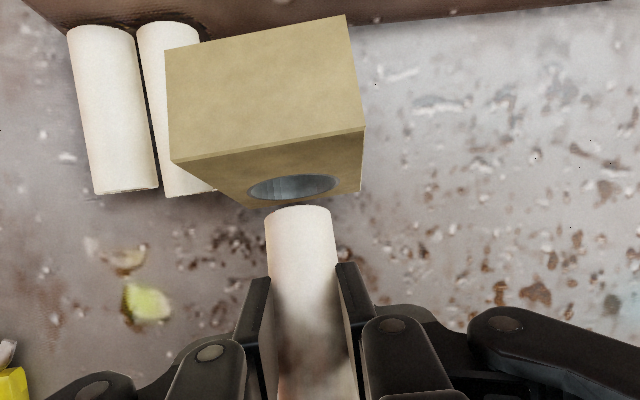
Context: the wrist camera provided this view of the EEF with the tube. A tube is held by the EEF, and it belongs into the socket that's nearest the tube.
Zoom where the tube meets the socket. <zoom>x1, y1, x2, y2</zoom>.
<zoom>100, 20, 480, 400</zoom>
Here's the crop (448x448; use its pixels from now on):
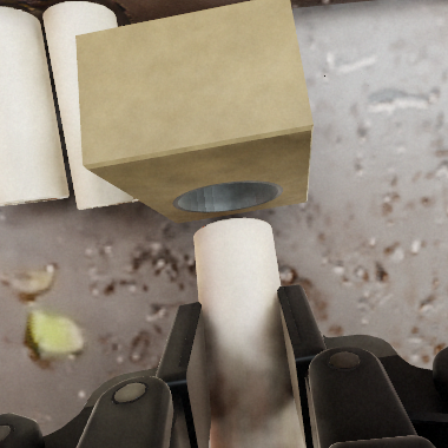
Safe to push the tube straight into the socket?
Not yet. Swing the tube's rear end 9° to the far side, pivoting on its leading end. Shift the tube 13.6 mm to the near side. Then slide it straight in.
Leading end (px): (232, 232)
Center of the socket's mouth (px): (228, 198)
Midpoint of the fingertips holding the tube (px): (245, 329)
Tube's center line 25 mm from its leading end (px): (243, 321)
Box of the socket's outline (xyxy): [178, 182, 278, 211]
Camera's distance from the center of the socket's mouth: 10.4 cm
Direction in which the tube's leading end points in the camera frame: [-0.14, -0.92, 0.37]
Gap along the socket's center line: 6.3 mm
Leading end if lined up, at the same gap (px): (231, 222)
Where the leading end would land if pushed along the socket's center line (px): (230, 210)
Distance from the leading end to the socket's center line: 13.6 mm
